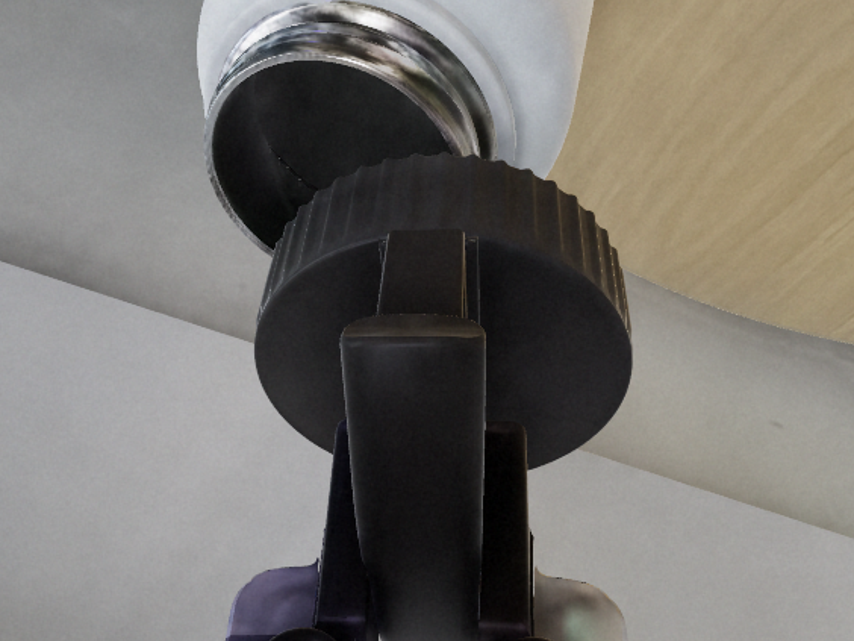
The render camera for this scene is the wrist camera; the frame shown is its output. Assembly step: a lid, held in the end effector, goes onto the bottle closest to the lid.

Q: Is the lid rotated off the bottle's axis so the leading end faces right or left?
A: Left

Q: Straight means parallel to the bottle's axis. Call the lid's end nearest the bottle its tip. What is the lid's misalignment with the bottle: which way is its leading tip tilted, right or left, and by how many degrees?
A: Left, 9 degrees

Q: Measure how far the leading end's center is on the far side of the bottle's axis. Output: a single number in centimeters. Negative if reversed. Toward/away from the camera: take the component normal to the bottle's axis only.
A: 0.29

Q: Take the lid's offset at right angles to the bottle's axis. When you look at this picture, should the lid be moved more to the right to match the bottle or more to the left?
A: left
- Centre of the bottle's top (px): (332, 184)
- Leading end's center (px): (442, 300)
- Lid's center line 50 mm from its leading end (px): (431, 522)
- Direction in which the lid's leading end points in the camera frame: [0.09, -0.74, 0.67]

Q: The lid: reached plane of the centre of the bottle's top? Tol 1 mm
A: No
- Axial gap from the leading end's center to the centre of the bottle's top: 1.65 cm
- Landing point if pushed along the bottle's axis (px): (458, 247)
